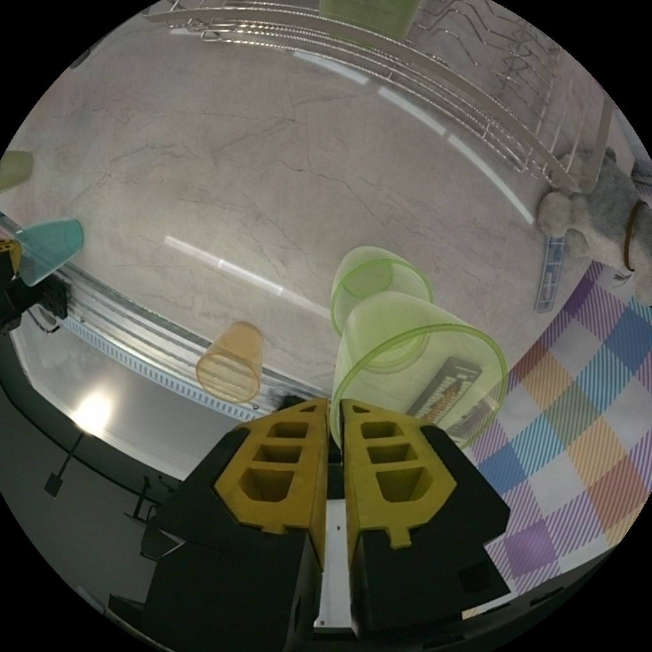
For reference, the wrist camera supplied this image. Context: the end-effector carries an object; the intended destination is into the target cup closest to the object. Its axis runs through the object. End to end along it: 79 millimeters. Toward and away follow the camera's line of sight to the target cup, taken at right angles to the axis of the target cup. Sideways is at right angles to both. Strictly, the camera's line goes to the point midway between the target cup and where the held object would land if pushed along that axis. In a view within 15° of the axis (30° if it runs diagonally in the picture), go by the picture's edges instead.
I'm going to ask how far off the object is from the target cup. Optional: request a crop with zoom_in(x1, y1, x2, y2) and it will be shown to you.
zoom_in(170, 140, 530, 500)
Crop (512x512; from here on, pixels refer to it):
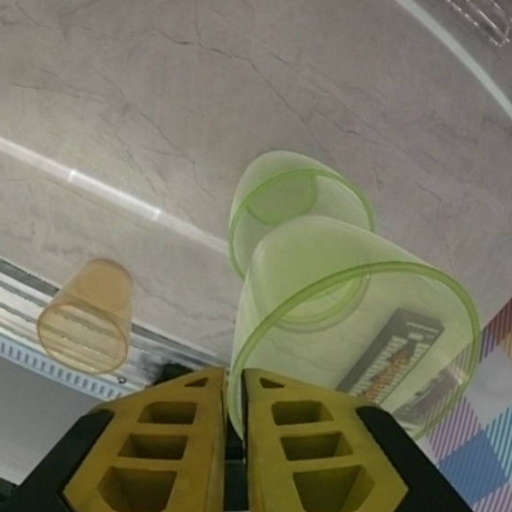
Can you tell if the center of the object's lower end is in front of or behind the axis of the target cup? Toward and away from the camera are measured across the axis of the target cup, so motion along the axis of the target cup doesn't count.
In front
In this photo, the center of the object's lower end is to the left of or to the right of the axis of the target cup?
Left
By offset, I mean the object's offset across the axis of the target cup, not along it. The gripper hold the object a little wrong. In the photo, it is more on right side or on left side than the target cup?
Left side
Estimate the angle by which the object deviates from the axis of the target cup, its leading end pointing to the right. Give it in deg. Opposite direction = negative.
-3
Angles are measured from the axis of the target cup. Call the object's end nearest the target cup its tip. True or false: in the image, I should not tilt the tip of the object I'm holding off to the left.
True
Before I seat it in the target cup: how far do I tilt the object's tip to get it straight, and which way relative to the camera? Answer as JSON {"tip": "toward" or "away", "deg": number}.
{"tip": "toward", "deg": 8}
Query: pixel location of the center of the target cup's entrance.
x=304, y=243
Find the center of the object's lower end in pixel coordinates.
x=307, y=271
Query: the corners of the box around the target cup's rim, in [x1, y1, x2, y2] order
[233, 175, 370, 300]
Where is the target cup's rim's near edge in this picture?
x=277, y=181
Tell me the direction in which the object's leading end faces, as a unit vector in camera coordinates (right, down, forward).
[0.01, -0.39, 0.92]
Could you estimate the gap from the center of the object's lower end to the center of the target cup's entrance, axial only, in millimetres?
36.7 mm
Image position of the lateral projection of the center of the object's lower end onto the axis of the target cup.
x=320, y=281
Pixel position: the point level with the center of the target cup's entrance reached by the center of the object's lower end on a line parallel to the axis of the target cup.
x=292, y=234
